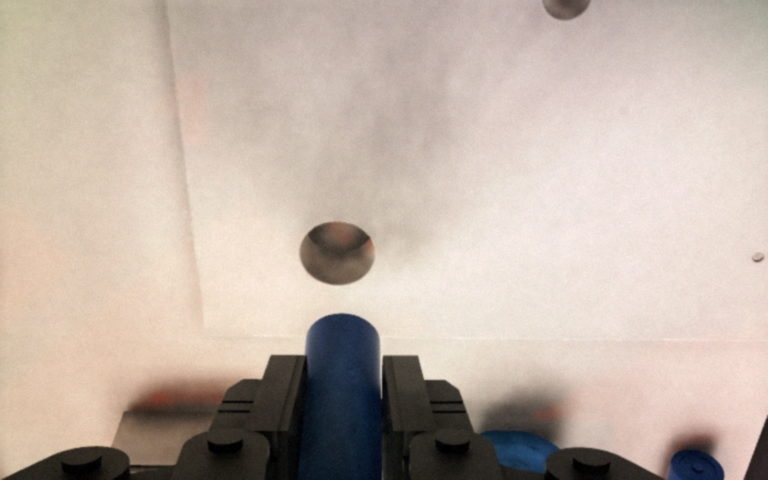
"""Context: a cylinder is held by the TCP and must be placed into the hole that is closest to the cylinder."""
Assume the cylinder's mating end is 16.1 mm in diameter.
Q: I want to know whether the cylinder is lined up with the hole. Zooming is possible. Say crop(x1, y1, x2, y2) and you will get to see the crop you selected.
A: crop(200, 140, 540, 480)
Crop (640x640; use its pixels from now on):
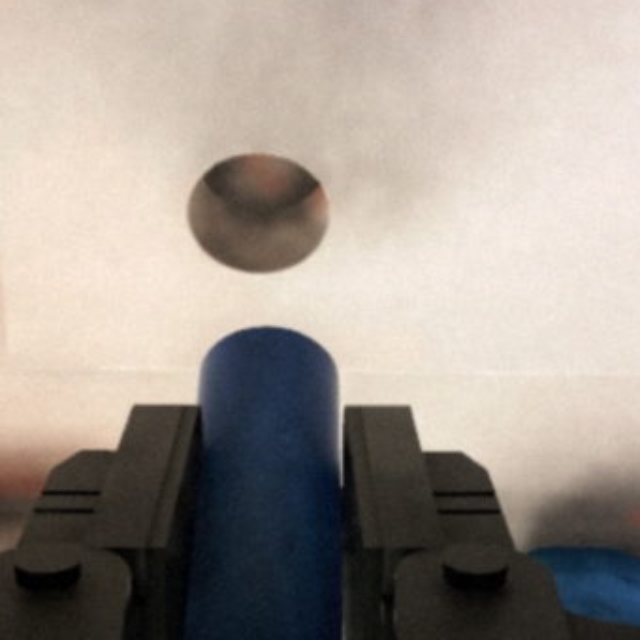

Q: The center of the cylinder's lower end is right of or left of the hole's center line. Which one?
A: right

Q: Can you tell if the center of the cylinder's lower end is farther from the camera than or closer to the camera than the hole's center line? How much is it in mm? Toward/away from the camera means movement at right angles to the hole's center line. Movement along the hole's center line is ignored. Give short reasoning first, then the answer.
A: Leading end at (269, 376), hole at (258, 214)
Gap along the axis ≈ 17.2 mm
Pushed straight in, it lands at (273, 288)
Its miss has a component of 72.6 px farther from the camera
Scale that way ≈ 6.8 px/mm
Offset = 72.6 / 6.8 = 10.7 mm
=> farther, 10.7 mm

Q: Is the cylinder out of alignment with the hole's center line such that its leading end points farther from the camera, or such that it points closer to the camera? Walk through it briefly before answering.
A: Leading end at (269, 376)
30 mm back along its center line: (260, 585)
If it were straight, that would be at (260, 573)
The difference has a component of 12.6 px farther from the camera
At about 7.32 px/mm, that's 12.6 / 7.32 = 1.7 mm
Its rear end leans asin(1.7 / 30) = 3° that way, so its leading end points closer to the camera
=> closer
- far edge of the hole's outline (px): (255, 272)
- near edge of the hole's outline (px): (261, 153)
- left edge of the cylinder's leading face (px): (198, 373)
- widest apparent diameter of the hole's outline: 141 px
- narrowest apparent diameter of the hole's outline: 117 px
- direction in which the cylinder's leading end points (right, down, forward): [-0.01, -0.58, 0.82]
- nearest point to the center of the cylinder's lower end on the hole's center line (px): (253, 300)
